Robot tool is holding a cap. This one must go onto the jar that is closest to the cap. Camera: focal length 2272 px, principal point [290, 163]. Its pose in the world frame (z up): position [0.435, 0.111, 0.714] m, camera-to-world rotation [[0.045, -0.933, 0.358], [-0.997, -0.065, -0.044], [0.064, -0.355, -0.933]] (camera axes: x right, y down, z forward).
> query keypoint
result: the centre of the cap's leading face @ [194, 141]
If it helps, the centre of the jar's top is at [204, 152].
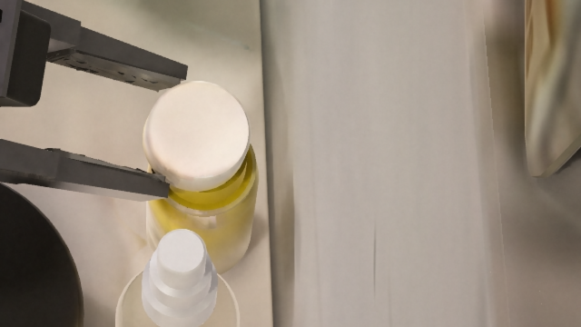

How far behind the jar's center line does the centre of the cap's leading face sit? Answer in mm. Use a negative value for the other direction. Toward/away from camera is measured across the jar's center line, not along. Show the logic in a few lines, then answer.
Leading end at [194, 141], jar at [204, 152]
Gap along the axis ≈ 5.2 mm
Pushed straight on, it lands at [193, 147]
Its miss has a component of 3.7 px away from the viewer
Scale that way ≈ 3.08 px/mm
Offset = 3.7 / 3.08 = 1.2 mm
Final answer: 1.2

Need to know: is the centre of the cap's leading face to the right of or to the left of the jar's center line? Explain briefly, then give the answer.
Leading end at [194, 141], jar at [204, 152]
Gap along the axis ≈ 5.2 mm
Pushed straight on, it lands at [193, 147]
Its miss has a component of 11.4 px to the left
Scale that way ≈ 3.31 px/mm
Offset = 11.4 / 3.31 = 3.4 mm
Final answer: left

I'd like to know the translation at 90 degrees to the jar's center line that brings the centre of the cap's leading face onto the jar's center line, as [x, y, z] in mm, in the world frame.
[-1.3, -3.4, 0.0]

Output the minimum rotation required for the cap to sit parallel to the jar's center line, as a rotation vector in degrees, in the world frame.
[-6, 7, 0]

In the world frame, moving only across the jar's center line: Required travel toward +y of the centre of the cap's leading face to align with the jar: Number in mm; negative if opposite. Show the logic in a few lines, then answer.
Move to the right ≈ 3.4 mm, along [-0.01, -1.00, 0.00]
Move away from the viewer ≈ -1.2 mm, along [1.00, -0.01, 0.00]
y: 3.4 × -1.0 + -1.2 × -0.01 = -3.4 mm
Final answer: -3.4

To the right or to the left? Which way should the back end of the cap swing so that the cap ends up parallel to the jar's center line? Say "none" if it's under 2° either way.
left

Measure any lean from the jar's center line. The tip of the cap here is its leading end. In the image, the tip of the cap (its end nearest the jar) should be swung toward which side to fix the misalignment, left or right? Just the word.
right

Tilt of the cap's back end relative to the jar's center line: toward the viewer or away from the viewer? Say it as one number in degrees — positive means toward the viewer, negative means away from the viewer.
7

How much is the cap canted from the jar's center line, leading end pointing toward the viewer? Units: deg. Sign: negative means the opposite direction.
-7

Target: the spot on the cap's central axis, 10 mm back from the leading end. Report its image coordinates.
[198, 133]

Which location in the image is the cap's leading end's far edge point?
[198, 91]

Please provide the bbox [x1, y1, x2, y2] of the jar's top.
[162, 112, 247, 192]

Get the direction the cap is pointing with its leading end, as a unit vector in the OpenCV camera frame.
[-0.16, 0.23, 0.96]

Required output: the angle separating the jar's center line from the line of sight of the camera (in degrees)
21
